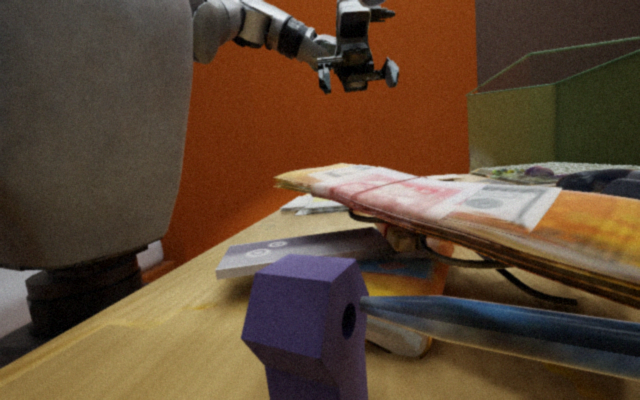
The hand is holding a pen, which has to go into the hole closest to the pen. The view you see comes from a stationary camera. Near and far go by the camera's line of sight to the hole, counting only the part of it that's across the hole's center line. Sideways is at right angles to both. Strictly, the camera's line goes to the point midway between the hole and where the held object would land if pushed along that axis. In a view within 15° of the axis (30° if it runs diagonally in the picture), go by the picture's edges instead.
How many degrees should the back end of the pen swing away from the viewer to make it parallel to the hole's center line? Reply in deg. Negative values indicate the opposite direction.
-1

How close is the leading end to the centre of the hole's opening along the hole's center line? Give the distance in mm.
2.5 mm

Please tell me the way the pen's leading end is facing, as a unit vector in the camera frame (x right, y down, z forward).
[-0.88, 0.01, 0.47]

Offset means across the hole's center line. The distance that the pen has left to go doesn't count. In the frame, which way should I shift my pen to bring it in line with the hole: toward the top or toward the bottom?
bottom

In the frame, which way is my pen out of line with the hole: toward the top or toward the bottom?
top

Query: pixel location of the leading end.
[361, 303]

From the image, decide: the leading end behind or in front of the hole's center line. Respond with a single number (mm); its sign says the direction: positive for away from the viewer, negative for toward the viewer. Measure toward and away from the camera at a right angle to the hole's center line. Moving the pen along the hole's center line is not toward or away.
+1.1

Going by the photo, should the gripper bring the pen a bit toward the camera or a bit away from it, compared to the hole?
A bit toward the camera, 1.1 mm.

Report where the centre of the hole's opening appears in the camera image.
[349, 320]

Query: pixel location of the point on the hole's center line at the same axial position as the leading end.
[358, 322]

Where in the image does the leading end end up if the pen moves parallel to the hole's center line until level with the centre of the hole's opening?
[352, 302]

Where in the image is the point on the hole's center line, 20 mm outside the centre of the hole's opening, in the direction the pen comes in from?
[429, 335]

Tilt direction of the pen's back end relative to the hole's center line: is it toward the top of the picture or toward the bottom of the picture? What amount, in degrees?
0°

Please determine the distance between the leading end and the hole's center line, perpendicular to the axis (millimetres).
4.8
